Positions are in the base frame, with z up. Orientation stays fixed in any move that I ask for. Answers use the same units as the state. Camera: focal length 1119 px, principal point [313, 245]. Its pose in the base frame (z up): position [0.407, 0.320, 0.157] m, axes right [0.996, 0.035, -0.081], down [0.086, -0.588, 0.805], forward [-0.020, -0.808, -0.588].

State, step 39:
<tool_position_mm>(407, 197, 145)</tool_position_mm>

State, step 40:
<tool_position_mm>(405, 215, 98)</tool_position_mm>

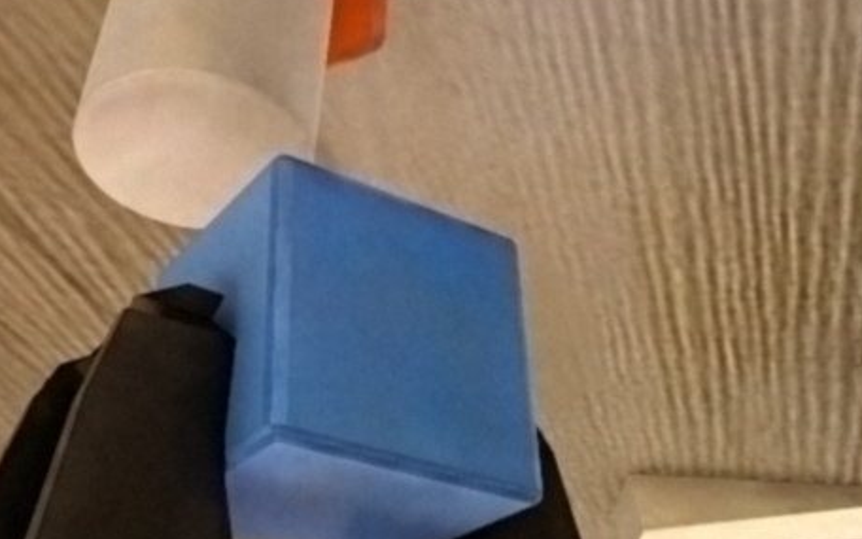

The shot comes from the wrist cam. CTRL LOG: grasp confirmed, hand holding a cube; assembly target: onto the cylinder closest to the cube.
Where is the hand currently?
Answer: (405, 215, 98)
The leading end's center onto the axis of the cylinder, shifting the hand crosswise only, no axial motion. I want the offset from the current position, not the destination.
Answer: (-18, -4, 0)
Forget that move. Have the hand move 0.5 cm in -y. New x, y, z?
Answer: (405, 210, 98)
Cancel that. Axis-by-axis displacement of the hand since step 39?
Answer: (-2, 18, -47)
